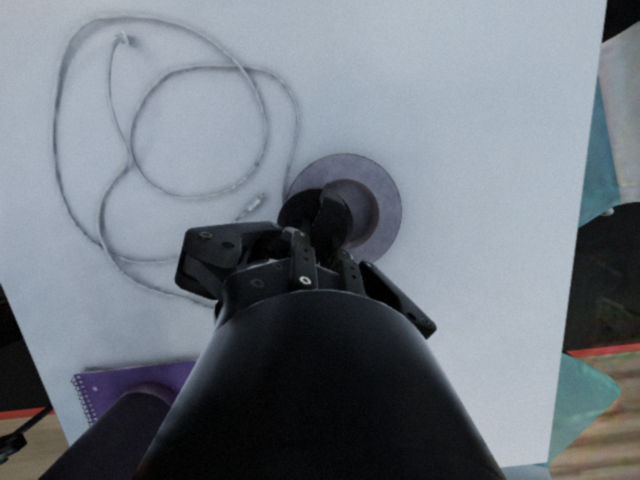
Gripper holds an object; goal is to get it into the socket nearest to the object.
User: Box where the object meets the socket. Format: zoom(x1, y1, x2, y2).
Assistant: zoom(190, 60, 440, 310)
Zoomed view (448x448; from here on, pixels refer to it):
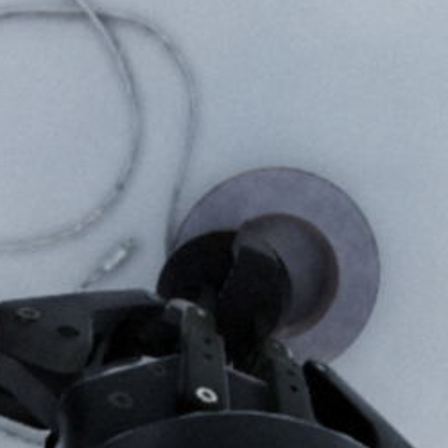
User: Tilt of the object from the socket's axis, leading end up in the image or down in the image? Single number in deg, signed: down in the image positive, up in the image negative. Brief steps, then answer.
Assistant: Leading end at [224, 293]
50 mm back along its center line: [224, 326]
If it were straight, that would be at [224, 305]
The difference has a component of 21.1 px down in the image
At about 2.14 px/mm, that's 21.1 / 2.14 = 9.9 mm
Its rear end leans asin(9.9 / 50) = 11° that way, so its leading end points up in the image
Final answer: -11
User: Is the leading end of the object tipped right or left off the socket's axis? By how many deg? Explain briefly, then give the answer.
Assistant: Leading end at [224, 293]
50 mm back along its center line: [224, 326]
If it were straight, that would be at [224, 305]
The difference has a component of 0.8 px right
At about 2.17 px/mm, that's 0.8 / 2.17 = 0.4 mm
Its rear end leans asin(0.4 / 50) = 0° that way
Final answer: 0°
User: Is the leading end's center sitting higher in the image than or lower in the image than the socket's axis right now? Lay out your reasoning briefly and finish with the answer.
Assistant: Leading end at [224, 293], socket at [274, 279]
Gap along the axis ≈ 7.5 mm
Pushed straight in, it lands at [224, 291]
Its miss has a component of 12.5 px down in the image
Scale that way ≈ 1.65 px/mm
Offset = 12.5 / 1.65 = 7.6 mm
Final answer: lower
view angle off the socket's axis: 9°
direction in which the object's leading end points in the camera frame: [-0.03, -0.38, 0.92]
